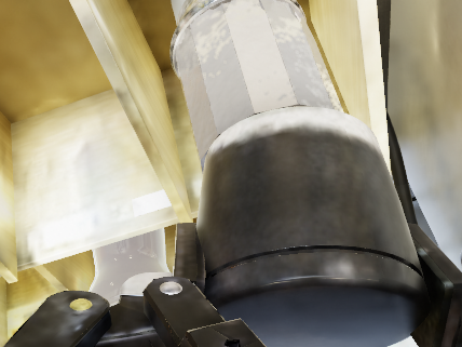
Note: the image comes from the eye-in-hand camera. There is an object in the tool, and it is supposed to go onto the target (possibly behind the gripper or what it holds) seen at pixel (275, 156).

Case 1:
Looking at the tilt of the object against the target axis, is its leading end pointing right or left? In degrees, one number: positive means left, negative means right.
-10.7

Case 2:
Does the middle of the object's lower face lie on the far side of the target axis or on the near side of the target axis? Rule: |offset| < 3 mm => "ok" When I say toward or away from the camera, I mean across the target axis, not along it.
near side

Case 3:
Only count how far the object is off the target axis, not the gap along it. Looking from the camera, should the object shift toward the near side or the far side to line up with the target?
Far side
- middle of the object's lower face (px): x=290, y=161
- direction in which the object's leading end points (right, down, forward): [0.01, -0.87, 0.48]
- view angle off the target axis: 56.9°
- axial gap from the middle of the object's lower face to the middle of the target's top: 1.19 cm
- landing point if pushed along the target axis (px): x=279, y=129
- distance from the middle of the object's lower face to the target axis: 1.39 cm
